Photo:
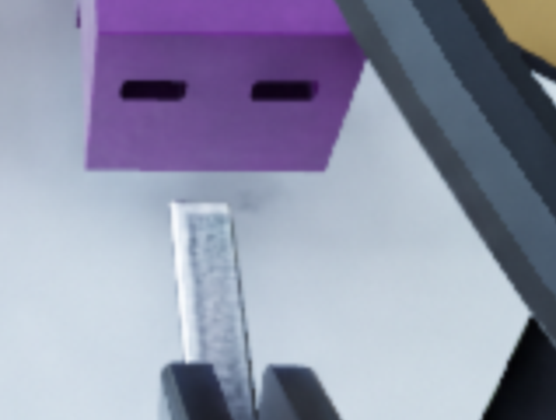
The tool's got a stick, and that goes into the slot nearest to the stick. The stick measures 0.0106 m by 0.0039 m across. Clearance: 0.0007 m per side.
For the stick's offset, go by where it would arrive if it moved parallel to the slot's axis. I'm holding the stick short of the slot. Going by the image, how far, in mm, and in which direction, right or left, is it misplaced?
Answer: 6.4 mm, right

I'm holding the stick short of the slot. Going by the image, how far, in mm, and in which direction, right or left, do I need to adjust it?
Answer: 6.4 mm, left

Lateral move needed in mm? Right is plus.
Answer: -6.4 mm

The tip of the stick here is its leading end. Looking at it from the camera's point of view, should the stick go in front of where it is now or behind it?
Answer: front
